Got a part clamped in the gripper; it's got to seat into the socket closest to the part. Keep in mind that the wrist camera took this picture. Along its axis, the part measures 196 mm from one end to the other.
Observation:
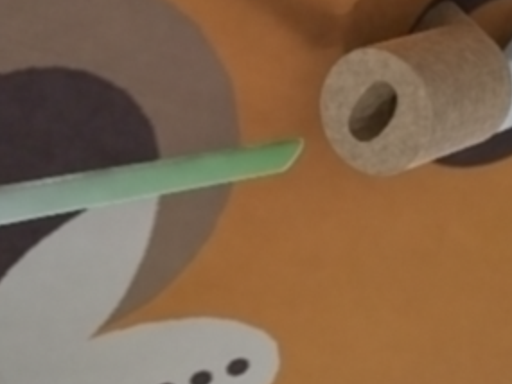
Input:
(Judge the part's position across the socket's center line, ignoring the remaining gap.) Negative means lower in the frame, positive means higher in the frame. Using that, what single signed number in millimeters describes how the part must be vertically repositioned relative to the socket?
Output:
+3 mm

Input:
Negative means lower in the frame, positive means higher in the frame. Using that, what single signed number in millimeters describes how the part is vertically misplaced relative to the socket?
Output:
-3 mm

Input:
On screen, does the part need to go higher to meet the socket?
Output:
Yes

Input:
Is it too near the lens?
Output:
No

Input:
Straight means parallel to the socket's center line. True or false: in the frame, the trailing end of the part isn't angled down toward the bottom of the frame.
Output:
True

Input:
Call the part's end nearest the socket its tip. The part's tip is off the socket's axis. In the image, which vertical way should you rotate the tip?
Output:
Up

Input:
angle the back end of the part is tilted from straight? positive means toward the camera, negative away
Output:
+6.3°
